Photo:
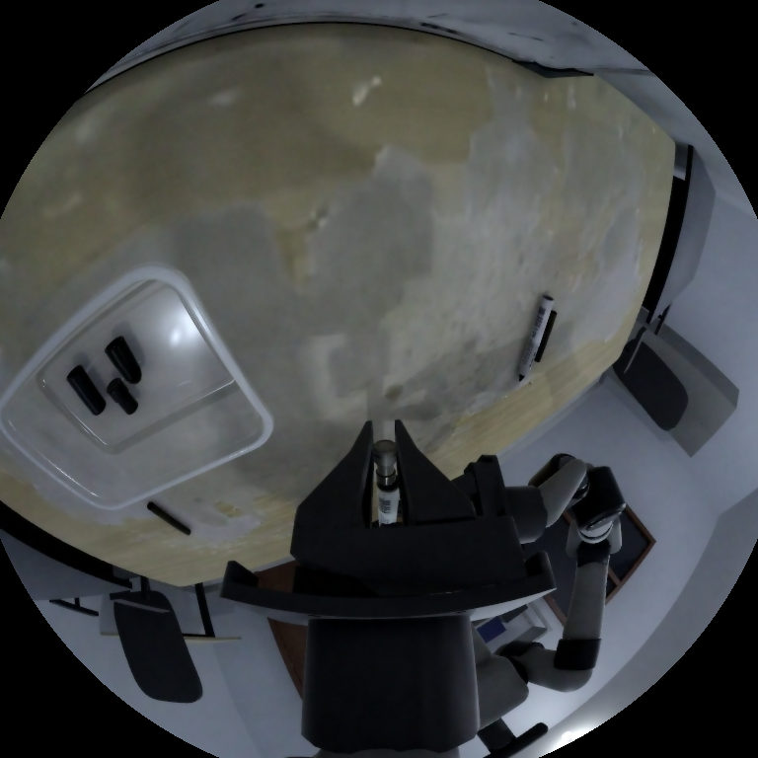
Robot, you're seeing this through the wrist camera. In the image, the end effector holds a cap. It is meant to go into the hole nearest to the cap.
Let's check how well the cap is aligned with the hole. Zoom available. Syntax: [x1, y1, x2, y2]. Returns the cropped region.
[350, 430, 450, 530]
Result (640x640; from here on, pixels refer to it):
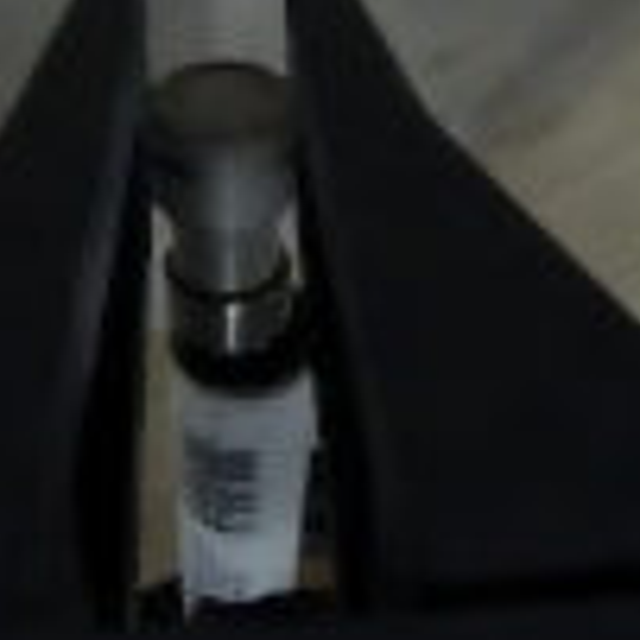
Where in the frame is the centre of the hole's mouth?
(244,331)
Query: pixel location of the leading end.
(228,312)
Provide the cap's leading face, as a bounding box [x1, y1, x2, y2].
[165, 272, 291, 353]
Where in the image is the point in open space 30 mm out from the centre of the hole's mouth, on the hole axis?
(247,165)
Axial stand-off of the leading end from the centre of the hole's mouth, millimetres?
4.7 mm
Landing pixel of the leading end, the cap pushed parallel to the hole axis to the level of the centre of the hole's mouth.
(228,334)
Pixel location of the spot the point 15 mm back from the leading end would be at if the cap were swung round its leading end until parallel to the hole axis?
(228,232)
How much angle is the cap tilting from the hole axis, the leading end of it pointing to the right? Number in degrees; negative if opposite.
2
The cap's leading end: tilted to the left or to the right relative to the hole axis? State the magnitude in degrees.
2 degrees right
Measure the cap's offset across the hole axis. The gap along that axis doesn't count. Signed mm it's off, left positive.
1.5 mm
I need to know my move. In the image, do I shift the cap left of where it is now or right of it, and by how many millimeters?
Right of it, 1.5 mm
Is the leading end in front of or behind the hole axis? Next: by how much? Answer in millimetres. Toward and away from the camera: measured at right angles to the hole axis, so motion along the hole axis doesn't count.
0.4 mm in front
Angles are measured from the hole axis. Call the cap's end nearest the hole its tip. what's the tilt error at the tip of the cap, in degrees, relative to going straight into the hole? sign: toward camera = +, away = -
+21°
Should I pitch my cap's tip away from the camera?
Yes.
